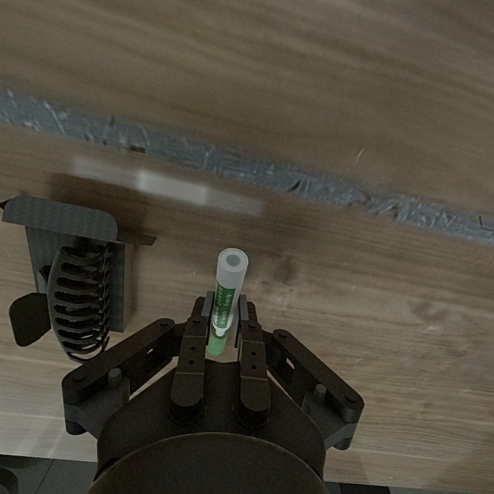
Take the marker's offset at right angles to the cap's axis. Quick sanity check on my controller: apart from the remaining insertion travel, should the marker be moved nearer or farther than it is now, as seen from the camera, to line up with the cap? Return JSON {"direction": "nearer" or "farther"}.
{"direction": "farther"}

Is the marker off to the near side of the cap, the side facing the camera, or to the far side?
near

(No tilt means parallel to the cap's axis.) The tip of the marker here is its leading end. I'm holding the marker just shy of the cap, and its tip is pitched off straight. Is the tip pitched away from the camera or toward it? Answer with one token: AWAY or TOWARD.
AWAY

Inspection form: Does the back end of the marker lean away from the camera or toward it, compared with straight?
The back end leans 21° toward the camera.

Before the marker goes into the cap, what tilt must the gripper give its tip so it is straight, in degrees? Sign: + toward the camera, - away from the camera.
+21°

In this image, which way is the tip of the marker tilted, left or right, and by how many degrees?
Right, 3 degrees

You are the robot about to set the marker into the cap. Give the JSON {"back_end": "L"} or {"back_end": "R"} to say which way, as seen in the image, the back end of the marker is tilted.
{"back_end": "L"}
